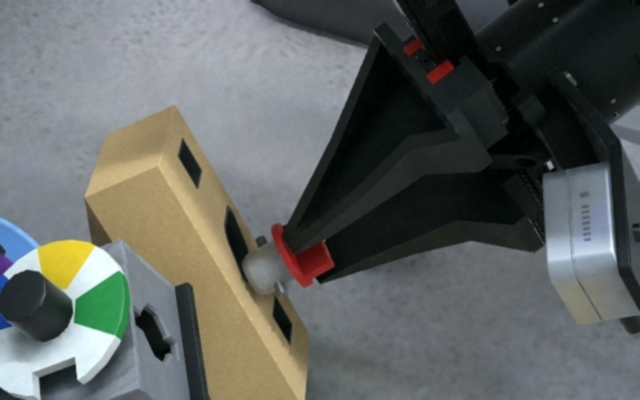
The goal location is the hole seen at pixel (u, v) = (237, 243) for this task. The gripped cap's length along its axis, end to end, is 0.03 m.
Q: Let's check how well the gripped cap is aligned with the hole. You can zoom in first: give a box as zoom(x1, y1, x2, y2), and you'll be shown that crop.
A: zoom(160, 130, 430, 400)
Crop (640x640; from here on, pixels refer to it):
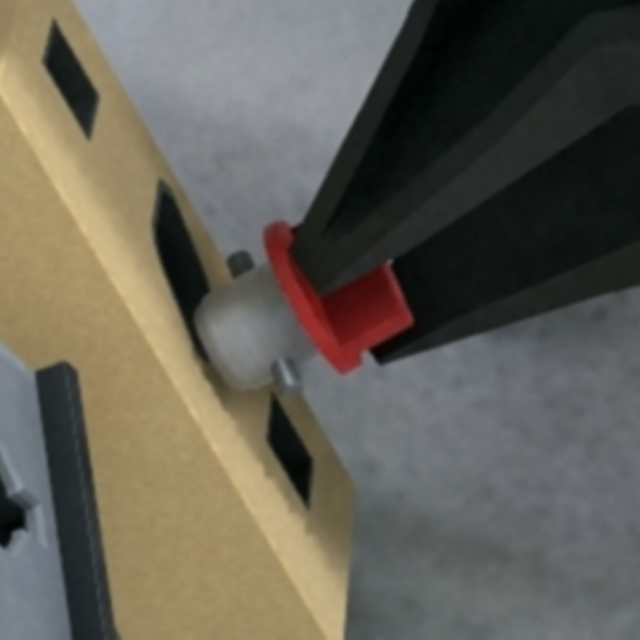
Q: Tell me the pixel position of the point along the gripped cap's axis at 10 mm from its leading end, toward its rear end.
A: (270,320)
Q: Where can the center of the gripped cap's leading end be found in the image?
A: (215,351)
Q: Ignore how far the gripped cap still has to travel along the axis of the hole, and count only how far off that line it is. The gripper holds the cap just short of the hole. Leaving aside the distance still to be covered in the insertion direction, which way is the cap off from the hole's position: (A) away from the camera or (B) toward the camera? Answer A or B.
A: B
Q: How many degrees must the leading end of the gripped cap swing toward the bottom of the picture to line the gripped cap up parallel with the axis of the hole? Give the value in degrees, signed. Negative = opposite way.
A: -7
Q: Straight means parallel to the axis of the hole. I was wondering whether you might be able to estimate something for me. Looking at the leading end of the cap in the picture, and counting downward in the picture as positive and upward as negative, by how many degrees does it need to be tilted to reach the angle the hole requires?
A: -7°
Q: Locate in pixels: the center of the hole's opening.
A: (183,270)
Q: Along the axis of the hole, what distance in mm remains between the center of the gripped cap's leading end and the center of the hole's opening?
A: 2 mm
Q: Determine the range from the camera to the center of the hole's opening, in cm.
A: 60.1 cm
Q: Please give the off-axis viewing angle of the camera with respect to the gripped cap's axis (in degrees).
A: 78
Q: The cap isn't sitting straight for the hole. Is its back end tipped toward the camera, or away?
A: Away
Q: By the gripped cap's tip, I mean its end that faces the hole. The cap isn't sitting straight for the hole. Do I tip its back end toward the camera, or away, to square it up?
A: Toward
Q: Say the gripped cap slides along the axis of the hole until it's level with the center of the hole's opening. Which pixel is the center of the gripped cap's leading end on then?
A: (204,355)
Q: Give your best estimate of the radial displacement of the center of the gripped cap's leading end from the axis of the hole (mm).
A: 15
